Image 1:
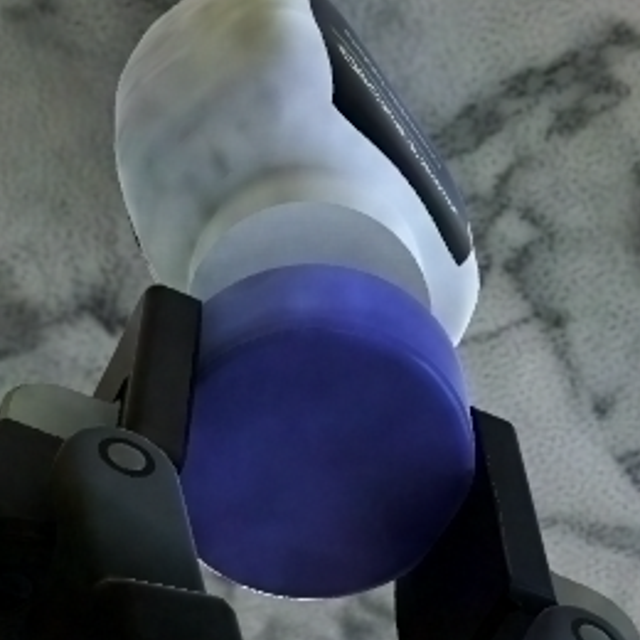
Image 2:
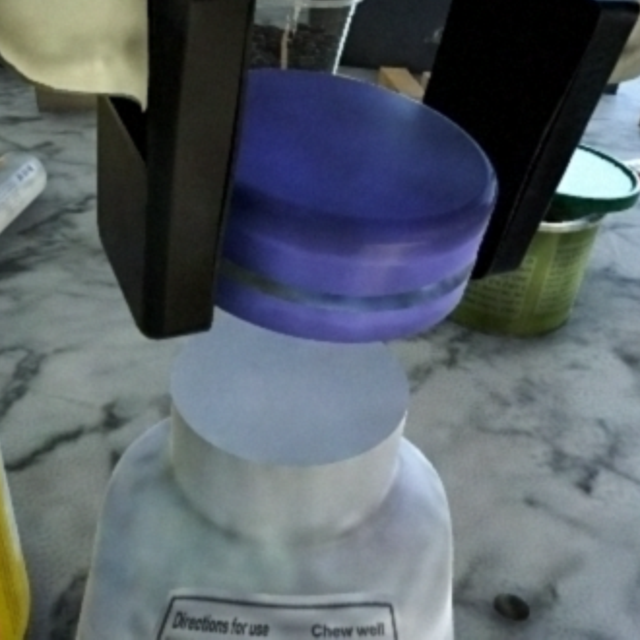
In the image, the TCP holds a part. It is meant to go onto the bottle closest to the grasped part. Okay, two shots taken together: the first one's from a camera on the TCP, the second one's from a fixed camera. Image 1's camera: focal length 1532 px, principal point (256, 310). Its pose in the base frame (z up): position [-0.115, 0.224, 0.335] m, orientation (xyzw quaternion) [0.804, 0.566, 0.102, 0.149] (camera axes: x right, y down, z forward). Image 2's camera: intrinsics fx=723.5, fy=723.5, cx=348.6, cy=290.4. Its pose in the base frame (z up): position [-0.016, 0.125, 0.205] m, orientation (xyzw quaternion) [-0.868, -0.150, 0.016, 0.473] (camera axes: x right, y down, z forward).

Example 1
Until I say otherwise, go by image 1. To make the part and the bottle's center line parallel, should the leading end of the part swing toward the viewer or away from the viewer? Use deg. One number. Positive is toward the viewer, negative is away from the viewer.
-6
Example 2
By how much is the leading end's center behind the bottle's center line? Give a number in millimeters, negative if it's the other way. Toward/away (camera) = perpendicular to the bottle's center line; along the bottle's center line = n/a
1.8
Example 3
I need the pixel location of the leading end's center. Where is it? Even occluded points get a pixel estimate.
(310, 405)
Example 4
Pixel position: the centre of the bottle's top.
(308, 322)
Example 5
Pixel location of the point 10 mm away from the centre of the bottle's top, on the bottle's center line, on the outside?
(310, 349)
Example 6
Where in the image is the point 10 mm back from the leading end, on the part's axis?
(313, 447)
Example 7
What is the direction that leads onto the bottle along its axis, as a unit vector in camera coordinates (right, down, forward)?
[0.00, -0.36, 0.93]
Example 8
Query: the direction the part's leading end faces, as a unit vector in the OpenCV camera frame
[0.01, -0.46, 0.89]
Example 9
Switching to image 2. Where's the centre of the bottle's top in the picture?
(291, 376)
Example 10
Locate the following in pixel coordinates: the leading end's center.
(314, 240)
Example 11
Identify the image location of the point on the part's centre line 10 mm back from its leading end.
(329, 172)
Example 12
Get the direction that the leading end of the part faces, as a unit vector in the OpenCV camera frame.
[-0.20, 0.78, 0.60]
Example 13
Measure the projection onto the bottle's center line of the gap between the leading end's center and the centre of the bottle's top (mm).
24.2 mm
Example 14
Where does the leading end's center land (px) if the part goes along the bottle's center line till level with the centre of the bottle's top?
(300, 383)
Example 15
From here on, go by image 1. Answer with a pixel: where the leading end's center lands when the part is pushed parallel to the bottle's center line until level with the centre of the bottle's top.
(305, 334)
